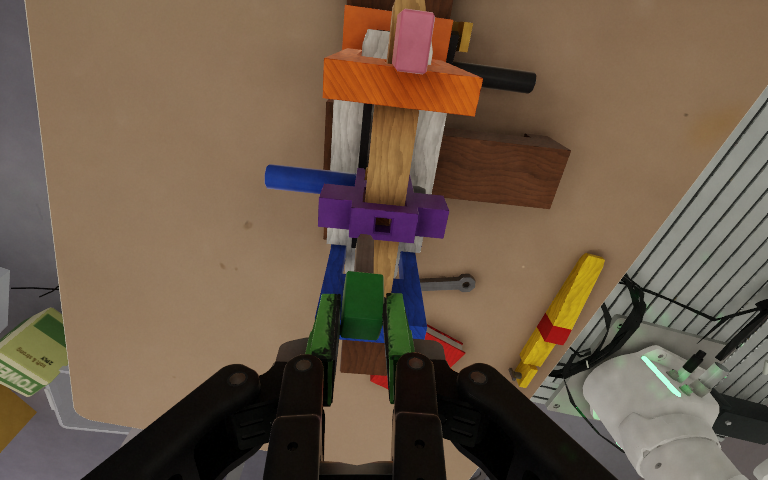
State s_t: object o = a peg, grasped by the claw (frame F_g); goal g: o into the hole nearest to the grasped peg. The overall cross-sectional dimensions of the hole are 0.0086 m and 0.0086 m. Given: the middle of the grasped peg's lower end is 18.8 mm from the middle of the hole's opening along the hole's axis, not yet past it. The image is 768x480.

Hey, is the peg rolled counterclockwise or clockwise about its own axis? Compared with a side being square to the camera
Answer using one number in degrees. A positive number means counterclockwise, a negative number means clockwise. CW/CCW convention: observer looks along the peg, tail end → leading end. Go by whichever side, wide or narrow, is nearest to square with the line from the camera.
-6

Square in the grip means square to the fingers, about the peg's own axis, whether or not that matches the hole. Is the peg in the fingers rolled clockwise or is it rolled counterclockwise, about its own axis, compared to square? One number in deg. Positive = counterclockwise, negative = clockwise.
-7

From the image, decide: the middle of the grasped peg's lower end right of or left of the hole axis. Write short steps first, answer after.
Leading end at (364, 237), hole at (383, 226)
Gap along the axis ≈ 18.8 mm
Pushed straight in, it lands at (366, 220)
Its miss has a component of 17.2 px left
Scale that way ≈ 1.87 px/mm
Offset = 17.2 / 1.87 = 9.2 mm
Answer: left

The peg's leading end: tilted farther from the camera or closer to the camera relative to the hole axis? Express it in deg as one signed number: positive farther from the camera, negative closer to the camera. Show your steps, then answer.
If it were straight, the peg would be seen about 29° from end-on
It's seen about 44° from end-on
Its tail end leans 44 - 29 = 15° farther from the camera, so its leading end points closer to the camera
Answer: -15

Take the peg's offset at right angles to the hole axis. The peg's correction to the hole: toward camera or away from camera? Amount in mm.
Away from camera, 2.8 mm.
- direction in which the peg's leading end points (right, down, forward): [-0.01, -0.70, 0.72]
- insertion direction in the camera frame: [-0.01, -0.48, 0.88]
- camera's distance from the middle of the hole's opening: 20.1 cm
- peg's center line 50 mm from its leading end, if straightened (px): (360, 302)
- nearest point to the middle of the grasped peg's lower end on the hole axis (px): (383, 243)
